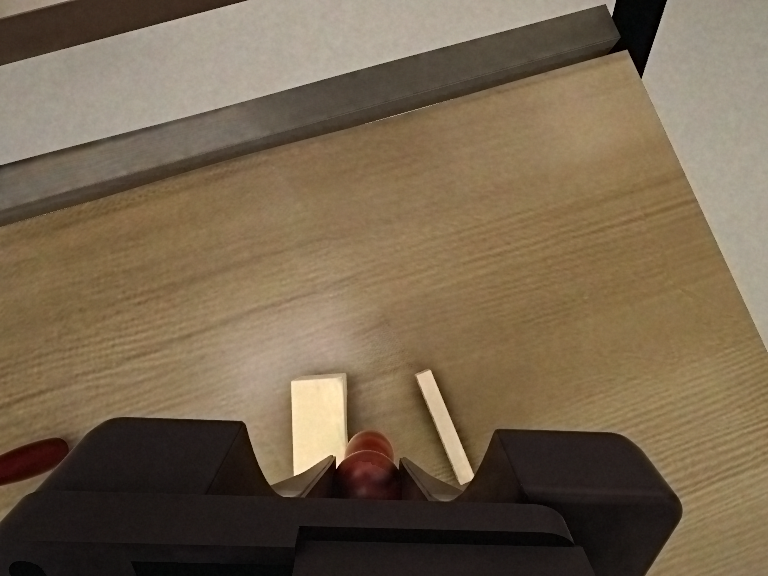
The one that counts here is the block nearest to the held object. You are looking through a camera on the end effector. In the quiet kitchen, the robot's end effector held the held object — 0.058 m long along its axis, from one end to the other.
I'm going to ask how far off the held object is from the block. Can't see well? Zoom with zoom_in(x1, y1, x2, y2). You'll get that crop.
zoom_in(280, 310, 540, 570)
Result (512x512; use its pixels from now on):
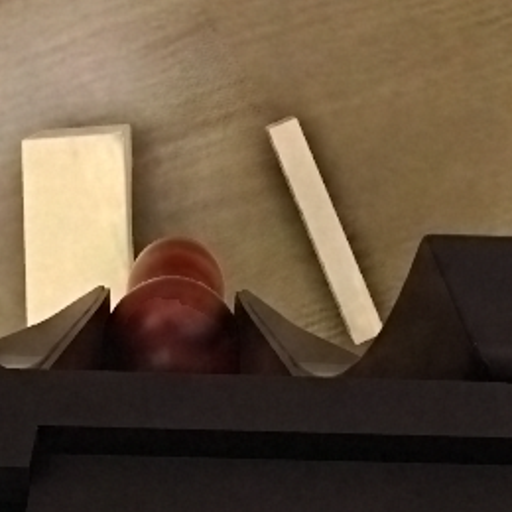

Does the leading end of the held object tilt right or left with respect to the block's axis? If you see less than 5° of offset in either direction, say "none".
none

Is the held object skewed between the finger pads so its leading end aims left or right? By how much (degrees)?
0.9° right

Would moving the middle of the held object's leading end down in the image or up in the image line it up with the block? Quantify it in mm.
5 mm up

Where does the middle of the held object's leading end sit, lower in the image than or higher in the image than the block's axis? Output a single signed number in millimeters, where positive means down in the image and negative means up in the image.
5
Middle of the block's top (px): (76, 249)
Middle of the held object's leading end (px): (176, 284)
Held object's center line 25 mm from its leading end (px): (174, 316)
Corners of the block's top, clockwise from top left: (20, 139), (123, 132), (134, 364), (27, 372)
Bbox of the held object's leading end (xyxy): [129, 234, 223, 334]
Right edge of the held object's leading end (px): (223, 284)
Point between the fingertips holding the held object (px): (167, 305)
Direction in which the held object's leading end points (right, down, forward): [-0.02, 0.16, 0.99]
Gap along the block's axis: 16 mm
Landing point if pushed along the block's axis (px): (177, 267)
